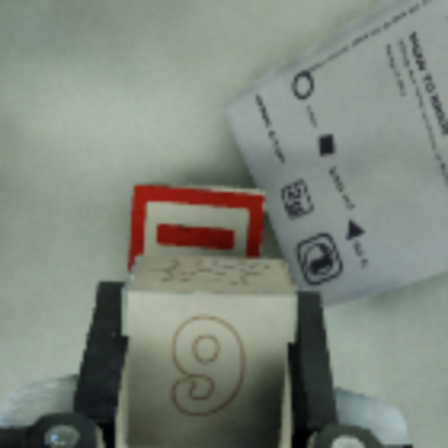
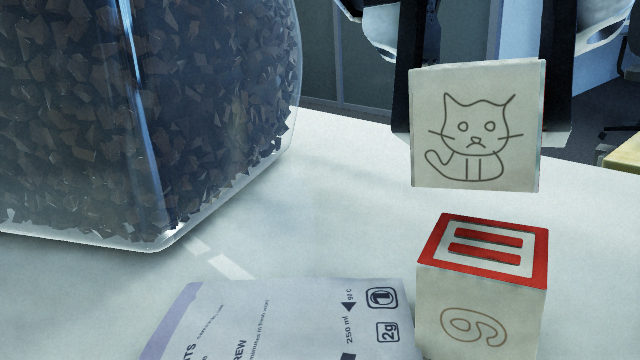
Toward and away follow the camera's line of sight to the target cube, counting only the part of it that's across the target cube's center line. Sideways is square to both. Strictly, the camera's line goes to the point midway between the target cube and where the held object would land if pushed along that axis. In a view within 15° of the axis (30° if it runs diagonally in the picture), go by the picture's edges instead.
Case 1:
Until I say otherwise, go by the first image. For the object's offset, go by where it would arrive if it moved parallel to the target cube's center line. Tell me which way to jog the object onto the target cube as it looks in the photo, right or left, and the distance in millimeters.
Left, 4 millimeters

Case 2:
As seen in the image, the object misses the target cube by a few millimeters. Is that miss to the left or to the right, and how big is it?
To the right, 4 mm

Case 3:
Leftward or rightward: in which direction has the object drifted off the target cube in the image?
Rightward

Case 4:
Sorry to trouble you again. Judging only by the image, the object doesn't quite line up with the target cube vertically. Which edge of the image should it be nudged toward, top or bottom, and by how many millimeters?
Top, 13 mm

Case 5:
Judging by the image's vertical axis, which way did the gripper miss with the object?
Down

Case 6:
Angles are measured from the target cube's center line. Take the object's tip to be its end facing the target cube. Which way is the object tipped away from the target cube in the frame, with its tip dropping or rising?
rising

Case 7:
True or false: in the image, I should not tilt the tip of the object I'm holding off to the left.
True

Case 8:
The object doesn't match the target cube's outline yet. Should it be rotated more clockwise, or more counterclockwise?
It should be rotated more clockwise.

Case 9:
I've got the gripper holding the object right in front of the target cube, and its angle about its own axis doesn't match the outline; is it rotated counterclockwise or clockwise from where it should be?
It's rotated 2° counterclockwise from where it should be.
